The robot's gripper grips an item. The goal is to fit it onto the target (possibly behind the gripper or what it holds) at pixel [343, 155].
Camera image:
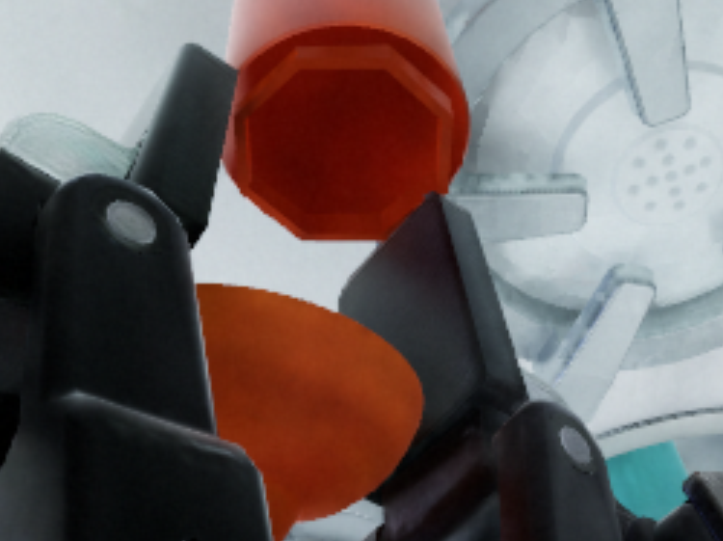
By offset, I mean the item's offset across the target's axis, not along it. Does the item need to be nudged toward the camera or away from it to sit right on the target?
Toward it
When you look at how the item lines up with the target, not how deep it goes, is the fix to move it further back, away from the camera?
No
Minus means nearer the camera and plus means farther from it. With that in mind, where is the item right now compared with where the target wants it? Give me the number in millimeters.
+8.9 mm
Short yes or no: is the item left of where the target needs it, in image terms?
Yes
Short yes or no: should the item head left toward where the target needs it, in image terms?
No
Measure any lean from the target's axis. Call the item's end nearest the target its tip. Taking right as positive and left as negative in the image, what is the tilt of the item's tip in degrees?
6°
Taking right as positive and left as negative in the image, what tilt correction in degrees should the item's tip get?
-6°
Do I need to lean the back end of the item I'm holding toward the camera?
Yes.
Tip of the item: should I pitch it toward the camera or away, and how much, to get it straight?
Away, 12°
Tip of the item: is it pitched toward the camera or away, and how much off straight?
Toward, 12°
